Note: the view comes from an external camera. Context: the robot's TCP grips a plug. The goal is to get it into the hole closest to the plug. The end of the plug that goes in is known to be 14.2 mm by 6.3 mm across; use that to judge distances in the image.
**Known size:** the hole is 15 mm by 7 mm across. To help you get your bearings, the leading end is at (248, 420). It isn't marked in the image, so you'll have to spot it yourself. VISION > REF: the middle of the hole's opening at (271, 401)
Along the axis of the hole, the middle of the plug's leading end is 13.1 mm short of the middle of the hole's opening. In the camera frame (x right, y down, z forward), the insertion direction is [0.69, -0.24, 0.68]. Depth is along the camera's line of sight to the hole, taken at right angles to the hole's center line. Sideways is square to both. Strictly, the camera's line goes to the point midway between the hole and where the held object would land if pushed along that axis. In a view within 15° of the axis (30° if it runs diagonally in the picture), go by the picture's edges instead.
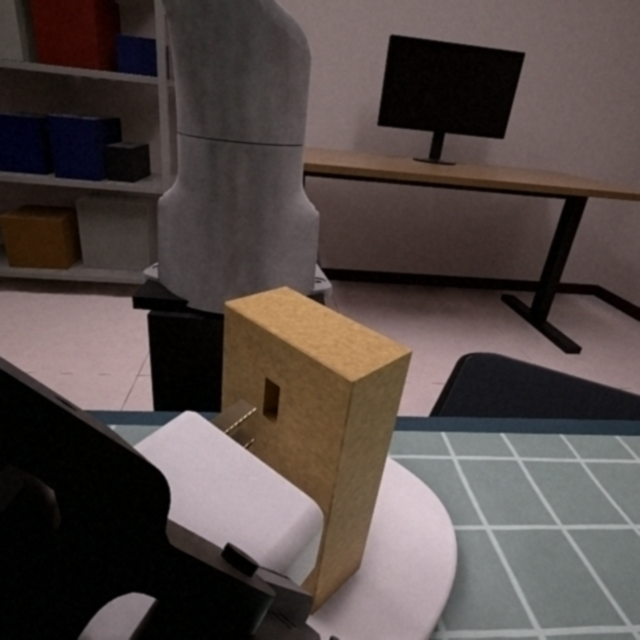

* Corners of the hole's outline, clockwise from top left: (265, 376), (280, 387), (276, 425), (262, 414)
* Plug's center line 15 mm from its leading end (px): (209, 451)
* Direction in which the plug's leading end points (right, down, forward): [0.59, -0.40, 0.70]
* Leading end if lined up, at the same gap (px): (237, 417)
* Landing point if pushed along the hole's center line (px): (282, 403)
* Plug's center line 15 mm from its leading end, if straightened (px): (204, 442)

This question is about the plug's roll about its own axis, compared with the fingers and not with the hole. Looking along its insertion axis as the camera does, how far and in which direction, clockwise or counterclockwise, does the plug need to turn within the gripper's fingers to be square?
It needs to turn 7.0° counterclockwise in the fingers.

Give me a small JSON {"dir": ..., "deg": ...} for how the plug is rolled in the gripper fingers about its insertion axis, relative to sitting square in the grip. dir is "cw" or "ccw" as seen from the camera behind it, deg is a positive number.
{"dir": "cw", "deg": 7.0}

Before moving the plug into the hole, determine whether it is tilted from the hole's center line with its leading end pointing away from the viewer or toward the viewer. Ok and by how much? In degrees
0.2° away

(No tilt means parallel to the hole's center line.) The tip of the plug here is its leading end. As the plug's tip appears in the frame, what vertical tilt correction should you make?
Tip tilted down

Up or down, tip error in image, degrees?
Up 10.9°

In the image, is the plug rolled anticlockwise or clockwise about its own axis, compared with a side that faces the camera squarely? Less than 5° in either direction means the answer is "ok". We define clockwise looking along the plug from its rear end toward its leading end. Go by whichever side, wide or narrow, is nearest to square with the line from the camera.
Anticlockwise

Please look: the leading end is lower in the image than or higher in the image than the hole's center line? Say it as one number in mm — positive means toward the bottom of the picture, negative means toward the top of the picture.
+2.1

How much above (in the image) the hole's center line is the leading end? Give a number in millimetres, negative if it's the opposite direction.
-2.1

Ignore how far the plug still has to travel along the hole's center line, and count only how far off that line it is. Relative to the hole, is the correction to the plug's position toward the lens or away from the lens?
Away from the lens

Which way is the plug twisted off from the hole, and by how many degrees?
Clockwise, 5.6°

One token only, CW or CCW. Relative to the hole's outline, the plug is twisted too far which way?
CW
